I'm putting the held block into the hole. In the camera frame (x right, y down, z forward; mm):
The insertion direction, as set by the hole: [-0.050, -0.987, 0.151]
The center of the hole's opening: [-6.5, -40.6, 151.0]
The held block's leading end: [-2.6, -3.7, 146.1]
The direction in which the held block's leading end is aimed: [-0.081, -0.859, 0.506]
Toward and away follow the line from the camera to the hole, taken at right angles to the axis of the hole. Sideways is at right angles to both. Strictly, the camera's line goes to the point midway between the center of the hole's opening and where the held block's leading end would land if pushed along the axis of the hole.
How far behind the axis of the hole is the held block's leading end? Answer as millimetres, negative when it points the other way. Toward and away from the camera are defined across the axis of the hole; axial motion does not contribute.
0.8

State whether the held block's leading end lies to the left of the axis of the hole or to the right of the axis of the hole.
Right

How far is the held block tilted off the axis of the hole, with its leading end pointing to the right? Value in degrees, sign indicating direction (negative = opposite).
-2

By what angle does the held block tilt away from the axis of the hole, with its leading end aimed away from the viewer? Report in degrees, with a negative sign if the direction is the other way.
22
